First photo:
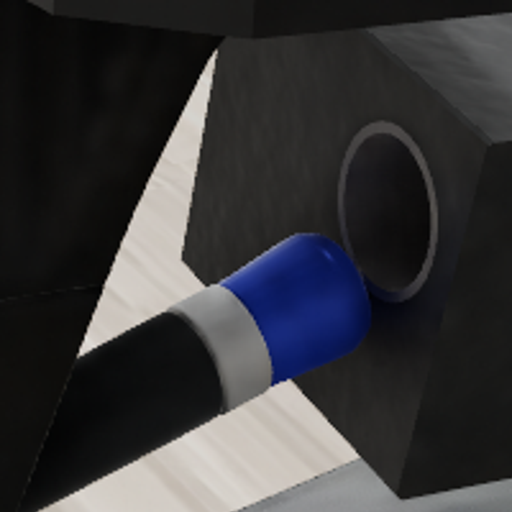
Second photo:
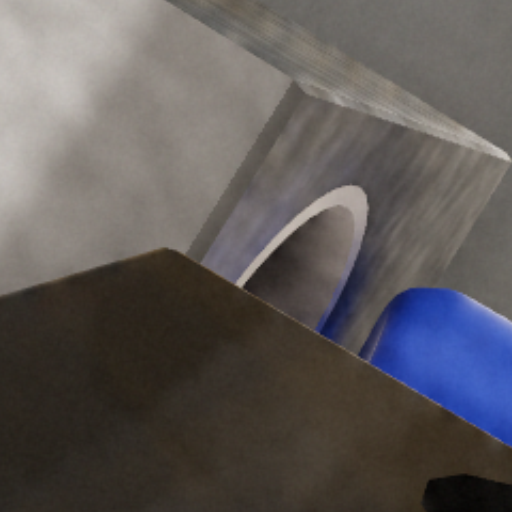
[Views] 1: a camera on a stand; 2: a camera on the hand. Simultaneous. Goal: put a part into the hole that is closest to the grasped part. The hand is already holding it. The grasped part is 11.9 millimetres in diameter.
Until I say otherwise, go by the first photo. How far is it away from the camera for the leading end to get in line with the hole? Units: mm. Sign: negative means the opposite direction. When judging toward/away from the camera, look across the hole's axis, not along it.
-5
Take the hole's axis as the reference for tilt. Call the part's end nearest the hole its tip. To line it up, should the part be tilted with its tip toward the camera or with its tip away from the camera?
Tilt it 6° with its tip away from the camera.
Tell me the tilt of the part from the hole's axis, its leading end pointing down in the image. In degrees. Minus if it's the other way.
-18
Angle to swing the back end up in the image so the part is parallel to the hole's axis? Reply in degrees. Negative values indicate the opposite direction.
18
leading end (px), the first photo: [342, 283]
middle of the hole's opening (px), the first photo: [386, 212]
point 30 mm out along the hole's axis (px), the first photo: [90, 251]
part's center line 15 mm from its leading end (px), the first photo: [206, 355]
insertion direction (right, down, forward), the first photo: [0.86, -0.21, 0.46]
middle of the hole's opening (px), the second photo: [257, 343]
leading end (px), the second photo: [350, 384]
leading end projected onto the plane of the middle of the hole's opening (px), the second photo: [301, 353]
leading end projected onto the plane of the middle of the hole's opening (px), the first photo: [366, 279]
